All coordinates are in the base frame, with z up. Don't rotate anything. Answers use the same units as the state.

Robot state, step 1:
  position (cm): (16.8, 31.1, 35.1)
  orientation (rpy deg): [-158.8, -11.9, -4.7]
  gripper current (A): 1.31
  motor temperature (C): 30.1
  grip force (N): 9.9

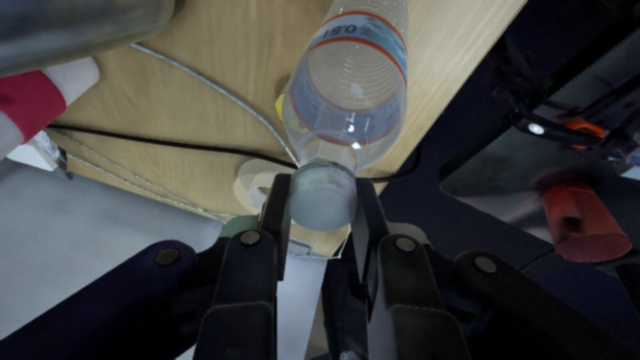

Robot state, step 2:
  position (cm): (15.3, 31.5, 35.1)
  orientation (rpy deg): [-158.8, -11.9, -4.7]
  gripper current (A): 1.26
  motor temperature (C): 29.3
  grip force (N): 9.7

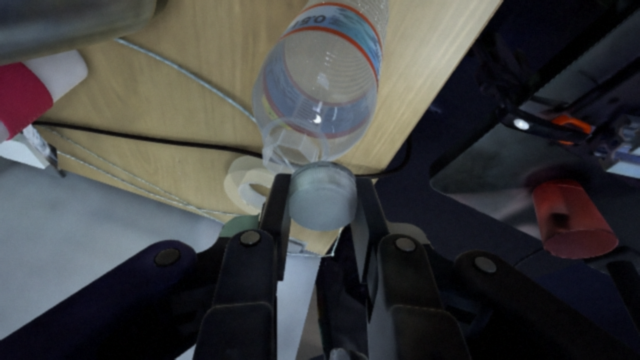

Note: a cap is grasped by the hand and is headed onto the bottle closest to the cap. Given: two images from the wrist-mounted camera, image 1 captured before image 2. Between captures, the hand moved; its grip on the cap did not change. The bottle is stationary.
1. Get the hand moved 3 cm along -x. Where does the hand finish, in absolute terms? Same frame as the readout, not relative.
(12.3, 31.5, 35.1)
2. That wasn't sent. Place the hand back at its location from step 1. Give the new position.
(16.8, 31.1, 35.1)
